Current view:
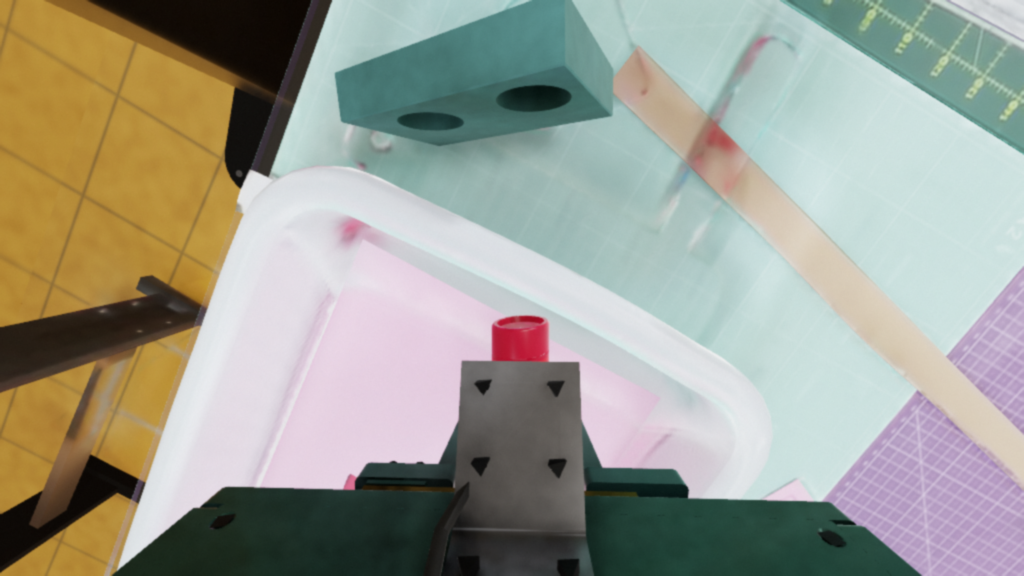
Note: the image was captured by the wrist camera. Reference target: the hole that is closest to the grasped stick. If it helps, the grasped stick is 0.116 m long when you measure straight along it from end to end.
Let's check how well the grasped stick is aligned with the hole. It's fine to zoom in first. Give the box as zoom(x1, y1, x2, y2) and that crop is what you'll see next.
zoom(270, 40, 740, 510)
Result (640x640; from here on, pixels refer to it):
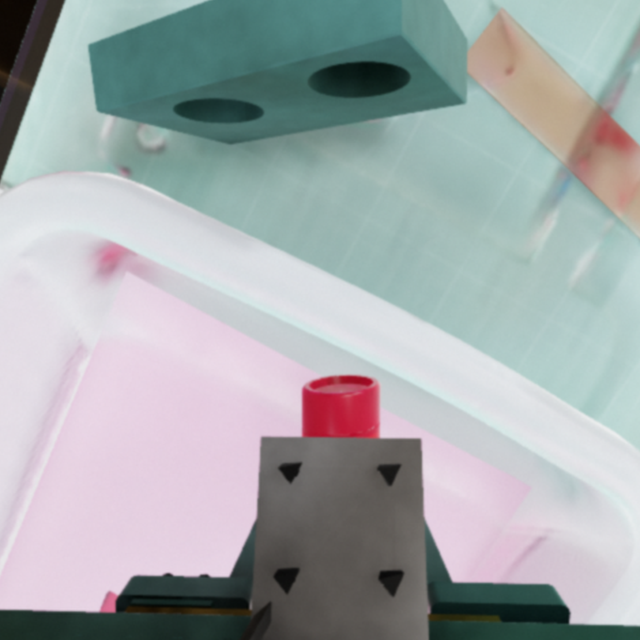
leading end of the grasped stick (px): [341, 383]
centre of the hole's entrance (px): [359, 81]
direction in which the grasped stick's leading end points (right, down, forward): [-0.05, -0.99, -0.14]
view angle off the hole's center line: 73°
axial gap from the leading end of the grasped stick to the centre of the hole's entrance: 93.5 mm

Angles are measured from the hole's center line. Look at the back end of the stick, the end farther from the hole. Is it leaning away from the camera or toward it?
Toward it

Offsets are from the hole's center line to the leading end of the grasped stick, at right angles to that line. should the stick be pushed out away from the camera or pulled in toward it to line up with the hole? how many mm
pulled in toward the camera, 7.9 mm
